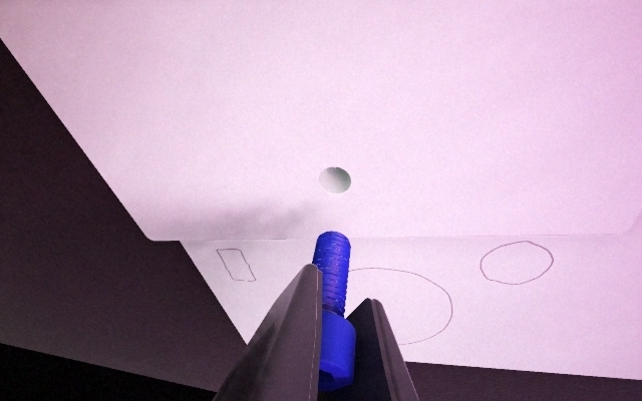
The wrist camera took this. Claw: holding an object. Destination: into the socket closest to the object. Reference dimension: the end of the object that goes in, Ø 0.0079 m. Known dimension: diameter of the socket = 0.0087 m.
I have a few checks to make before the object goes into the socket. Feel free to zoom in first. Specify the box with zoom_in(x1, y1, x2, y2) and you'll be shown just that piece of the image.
zoom_in(210, 120, 470, 380)
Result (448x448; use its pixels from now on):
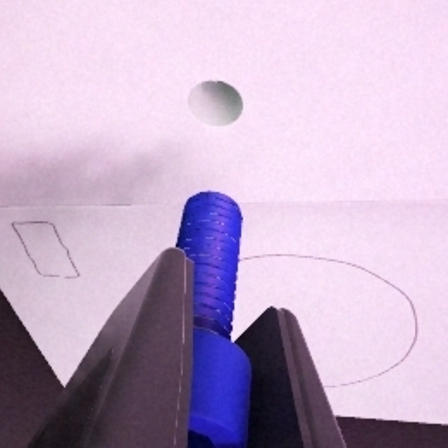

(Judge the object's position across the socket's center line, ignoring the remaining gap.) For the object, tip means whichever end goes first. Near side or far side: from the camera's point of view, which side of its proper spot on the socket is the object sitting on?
Far side

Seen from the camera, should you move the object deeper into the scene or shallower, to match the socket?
Shallower

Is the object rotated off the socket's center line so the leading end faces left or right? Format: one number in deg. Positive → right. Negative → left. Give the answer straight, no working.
-0.4

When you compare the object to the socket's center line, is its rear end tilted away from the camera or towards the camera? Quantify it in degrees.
away, 1.0°
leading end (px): (213, 212)
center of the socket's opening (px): (214, 104)
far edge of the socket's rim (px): (211, 126)
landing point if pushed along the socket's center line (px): (228, 121)
